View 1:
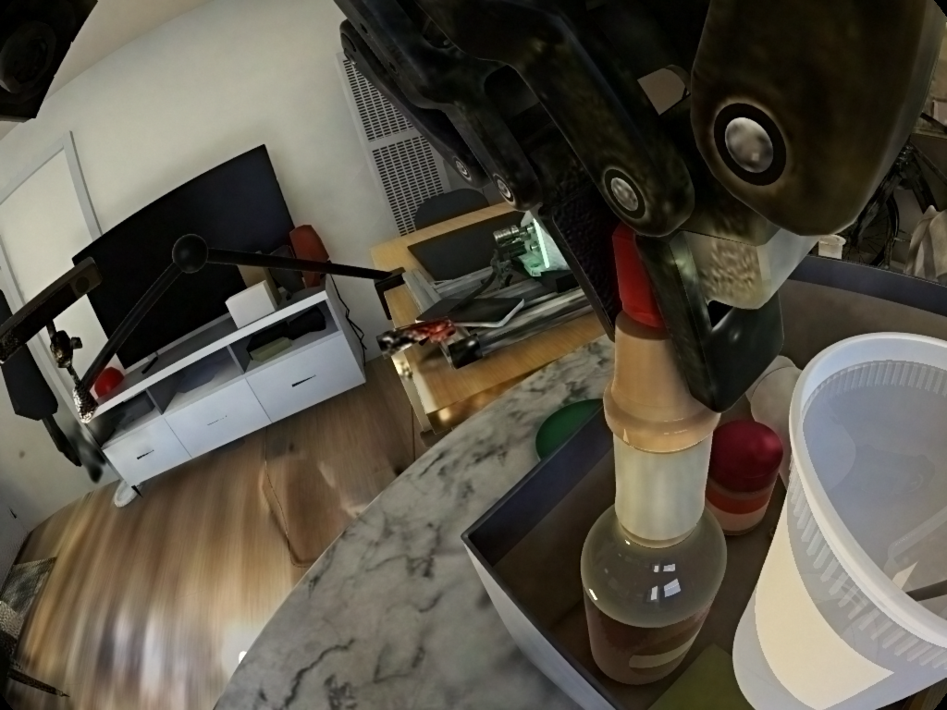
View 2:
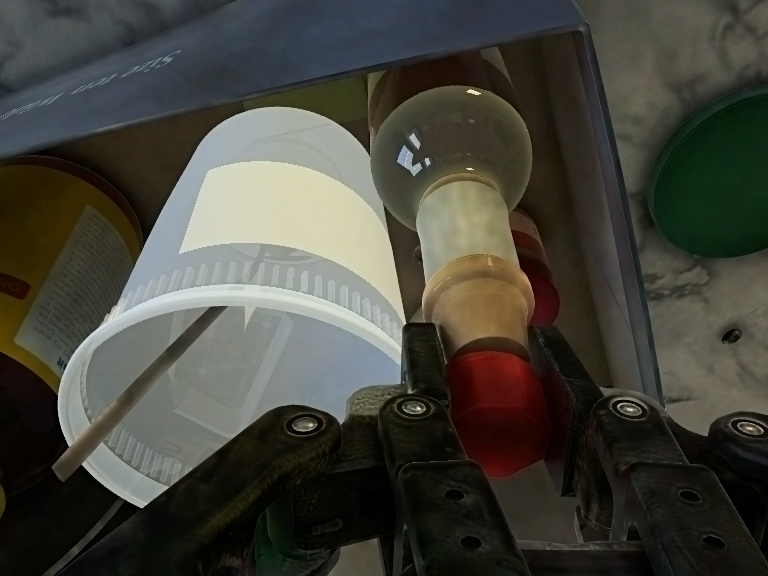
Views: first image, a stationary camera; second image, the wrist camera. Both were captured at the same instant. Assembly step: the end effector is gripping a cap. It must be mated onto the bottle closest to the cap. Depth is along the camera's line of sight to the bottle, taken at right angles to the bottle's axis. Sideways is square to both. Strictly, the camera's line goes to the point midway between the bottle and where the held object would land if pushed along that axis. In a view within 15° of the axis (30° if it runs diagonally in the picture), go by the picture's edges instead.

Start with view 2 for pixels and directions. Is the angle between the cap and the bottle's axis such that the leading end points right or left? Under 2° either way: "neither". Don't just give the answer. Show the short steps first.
Leading end at (483, 388)
10 mm back along its center line: (489, 425)
If it were straight, that would be at (489, 424)
The difference has a component of 0.5 px left
At about 4.85 px/mm, that's 0.5 / 4.85 = 0.1 mm
Its back end leans asin(0.1 / 10) = 1° that way, so its leading end points right
=> neither
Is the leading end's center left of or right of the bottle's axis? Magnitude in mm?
2.1 mm left
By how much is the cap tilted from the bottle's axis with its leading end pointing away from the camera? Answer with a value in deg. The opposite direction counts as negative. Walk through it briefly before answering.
Leading end at (483, 388)
10 mm back along its center line: (489, 425)
If it were straight, that would be at (489, 424)
The difference has a component of 0.6 px away from the camera
At about 3.1 px/mm, that's 0.6 / 3.1 = 0.2 mm
Its back end leans asin(0.2 / 10) = 1° that way, so its leading end points toward the camera
=> -1
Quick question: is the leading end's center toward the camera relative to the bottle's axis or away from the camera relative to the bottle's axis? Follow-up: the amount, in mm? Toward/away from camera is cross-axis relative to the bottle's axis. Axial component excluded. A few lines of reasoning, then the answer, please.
View 2: leading end at (483, 388), bottle at (489, 366)
View 1: leading end at (681, 300), bottle at (660, 316)
Let g be the gap along the axis, d the offset away from view 2's camera, and s the offset to the right in view 2
s ≈ -2.1 mm
In view 2 it looks 4.6 mm out along the axis: 0.73 g + 0.69 d + 0.01 s = 4.6
In view 1 it looks 4.5 mm across the axis (right is positive): 0.59 d - 0.81 s = 4.5
Solving: g = 1.8 mm, d = 4.7 mm
=> 4.7 mm away
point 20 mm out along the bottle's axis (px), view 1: (648, 212)
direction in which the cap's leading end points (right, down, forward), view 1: [0.25, 0.85, 0.46]
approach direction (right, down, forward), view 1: [0.27, 0.84, 0.46]
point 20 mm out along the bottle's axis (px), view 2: (503, 440)
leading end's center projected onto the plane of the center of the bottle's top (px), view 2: (482, 382)
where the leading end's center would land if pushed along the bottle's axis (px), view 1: (681, 309)
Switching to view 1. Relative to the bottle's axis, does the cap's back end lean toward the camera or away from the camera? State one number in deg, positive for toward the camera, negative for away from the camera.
-1
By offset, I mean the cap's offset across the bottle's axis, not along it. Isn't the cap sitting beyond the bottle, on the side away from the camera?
Yes
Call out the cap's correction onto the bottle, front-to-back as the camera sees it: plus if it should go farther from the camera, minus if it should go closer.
-2.8 mm
